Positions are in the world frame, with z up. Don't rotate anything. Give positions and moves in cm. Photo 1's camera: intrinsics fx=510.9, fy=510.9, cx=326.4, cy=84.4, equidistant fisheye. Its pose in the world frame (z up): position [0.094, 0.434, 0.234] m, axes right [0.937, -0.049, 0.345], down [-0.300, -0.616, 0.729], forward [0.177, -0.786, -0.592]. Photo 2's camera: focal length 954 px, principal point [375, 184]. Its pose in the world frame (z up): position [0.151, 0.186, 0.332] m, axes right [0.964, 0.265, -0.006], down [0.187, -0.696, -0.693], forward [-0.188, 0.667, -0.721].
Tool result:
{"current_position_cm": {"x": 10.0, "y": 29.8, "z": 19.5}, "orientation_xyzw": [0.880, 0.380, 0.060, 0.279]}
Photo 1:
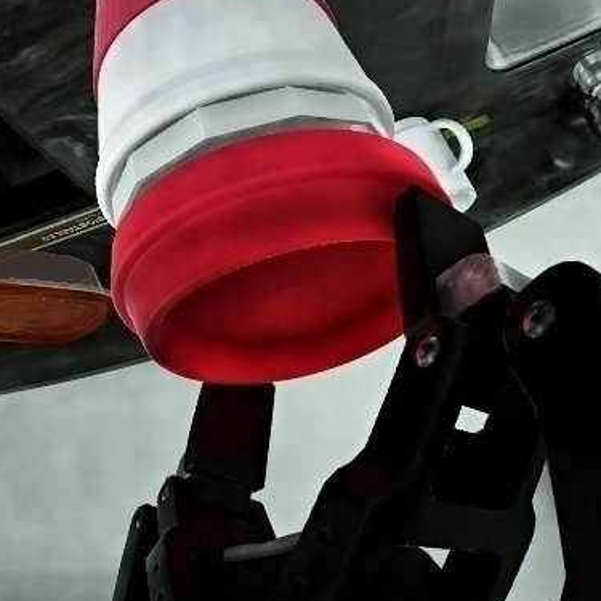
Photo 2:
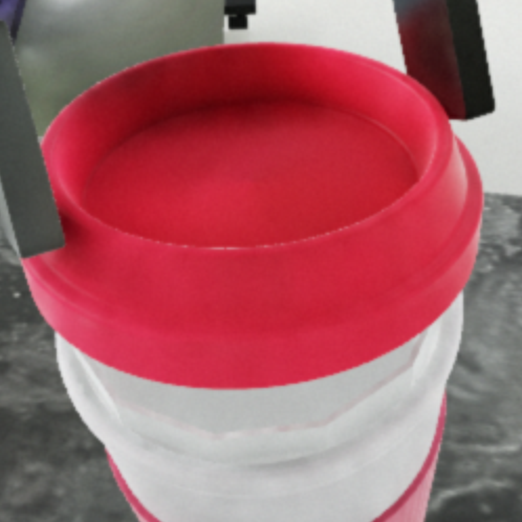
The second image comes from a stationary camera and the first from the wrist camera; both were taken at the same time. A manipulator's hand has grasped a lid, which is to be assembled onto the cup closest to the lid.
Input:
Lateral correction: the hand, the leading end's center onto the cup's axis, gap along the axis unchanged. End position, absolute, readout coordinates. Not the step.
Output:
{"x": 9.9, "y": 29.8, "z": 19.5}
